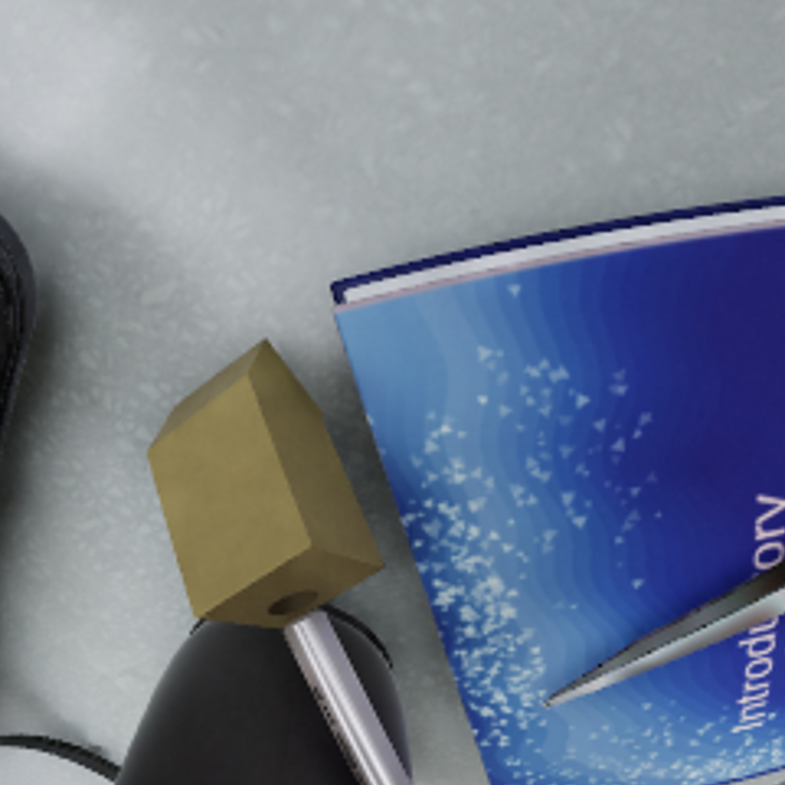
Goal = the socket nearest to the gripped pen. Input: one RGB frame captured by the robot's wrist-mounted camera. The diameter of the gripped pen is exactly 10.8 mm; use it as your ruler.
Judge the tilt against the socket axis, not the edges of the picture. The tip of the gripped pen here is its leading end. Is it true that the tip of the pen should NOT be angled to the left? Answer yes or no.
yes

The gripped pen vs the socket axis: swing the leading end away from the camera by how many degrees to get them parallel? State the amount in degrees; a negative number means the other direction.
9.6

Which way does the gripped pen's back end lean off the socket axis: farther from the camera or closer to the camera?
farther

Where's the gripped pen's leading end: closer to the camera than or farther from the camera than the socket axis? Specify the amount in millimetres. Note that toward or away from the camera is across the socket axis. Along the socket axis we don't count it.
Hard to tell from this view: somewhere between 4.0 mm closer and 7.0 mm farther. A closer look or another angle would help.

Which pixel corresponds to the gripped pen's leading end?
(302, 618)

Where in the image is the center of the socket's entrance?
(293, 603)

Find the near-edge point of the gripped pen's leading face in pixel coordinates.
(301, 615)

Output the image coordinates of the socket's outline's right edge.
(317, 593)

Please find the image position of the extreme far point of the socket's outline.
(296, 610)

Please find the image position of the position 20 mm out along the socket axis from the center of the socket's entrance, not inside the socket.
(324, 683)

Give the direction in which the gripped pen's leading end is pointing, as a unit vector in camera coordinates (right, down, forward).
[-0.45, -0.87, 0.18]

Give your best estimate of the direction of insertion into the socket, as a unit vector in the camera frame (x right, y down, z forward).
[-0.40, -0.85, 0.35]

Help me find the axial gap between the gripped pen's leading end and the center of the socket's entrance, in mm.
2.8 mm

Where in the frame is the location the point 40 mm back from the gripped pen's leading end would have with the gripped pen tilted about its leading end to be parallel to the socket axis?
(367, 778)

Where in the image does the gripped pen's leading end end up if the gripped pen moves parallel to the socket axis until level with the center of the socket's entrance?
(298, 608)

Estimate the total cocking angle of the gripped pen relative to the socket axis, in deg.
10.7 degrees
